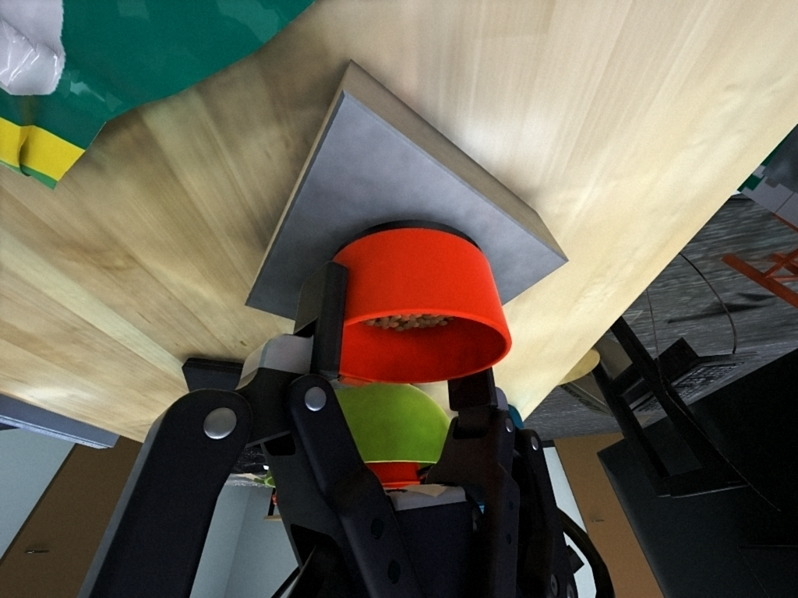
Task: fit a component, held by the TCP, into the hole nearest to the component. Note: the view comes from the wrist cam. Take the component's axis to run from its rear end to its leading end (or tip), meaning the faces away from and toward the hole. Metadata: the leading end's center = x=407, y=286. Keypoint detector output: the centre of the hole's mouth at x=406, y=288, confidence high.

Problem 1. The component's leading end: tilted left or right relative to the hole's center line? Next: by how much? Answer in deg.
right, 2.7 deg

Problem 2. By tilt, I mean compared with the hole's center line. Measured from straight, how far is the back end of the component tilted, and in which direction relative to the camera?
8.4°, away from the camera

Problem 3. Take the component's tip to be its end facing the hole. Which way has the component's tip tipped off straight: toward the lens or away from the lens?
Toward the lens, by 8.4°.

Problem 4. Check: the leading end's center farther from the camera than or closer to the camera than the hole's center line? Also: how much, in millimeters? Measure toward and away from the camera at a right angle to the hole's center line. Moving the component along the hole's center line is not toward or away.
closer, 10 mm
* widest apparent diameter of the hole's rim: 163 px
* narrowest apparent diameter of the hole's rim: 112 px
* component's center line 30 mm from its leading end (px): x=410, y=349
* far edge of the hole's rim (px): x=411, y=332
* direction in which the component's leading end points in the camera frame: [-0.02, -0.85, 0.53]
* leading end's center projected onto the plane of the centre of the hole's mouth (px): x=406, y=274
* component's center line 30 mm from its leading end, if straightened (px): x=413, y=344
